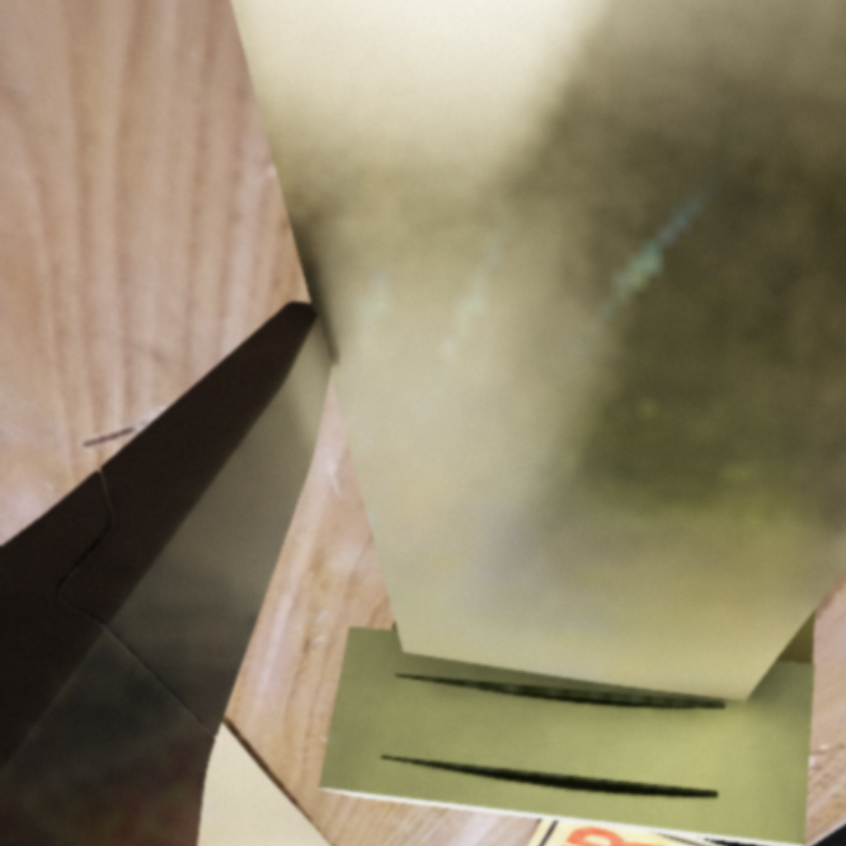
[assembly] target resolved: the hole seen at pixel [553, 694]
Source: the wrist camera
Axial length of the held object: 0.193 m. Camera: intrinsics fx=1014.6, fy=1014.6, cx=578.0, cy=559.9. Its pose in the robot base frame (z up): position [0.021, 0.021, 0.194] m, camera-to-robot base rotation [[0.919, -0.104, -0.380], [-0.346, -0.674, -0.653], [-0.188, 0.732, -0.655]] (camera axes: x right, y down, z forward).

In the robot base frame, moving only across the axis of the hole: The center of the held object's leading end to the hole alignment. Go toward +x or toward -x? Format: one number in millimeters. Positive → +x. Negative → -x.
-7
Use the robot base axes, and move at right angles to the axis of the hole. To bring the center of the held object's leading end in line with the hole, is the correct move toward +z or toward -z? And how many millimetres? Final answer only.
2 mm +z
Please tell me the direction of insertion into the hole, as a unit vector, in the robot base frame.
[-0.22, -0.88, -0.43]
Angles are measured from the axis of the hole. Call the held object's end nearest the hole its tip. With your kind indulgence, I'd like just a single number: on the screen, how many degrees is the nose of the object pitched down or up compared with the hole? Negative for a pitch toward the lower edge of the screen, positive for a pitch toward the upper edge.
-6°
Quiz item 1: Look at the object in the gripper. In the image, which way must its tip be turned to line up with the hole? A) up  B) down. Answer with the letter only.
A
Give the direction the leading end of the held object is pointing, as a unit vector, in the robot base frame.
[-0.45, -0.84, -0.28]
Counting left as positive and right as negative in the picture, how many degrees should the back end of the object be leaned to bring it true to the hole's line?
15°
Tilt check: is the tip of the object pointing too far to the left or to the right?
left
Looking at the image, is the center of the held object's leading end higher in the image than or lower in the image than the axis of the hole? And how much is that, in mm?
2 mm higher
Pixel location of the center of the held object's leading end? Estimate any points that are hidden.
(574, 677)
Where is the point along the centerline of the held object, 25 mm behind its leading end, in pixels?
(582, 641)
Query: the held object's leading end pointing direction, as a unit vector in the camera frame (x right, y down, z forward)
[-0.07, 0.41, 0.91]
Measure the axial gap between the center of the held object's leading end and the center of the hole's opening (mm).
10
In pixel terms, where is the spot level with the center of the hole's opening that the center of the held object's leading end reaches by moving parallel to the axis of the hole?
(582, 685)
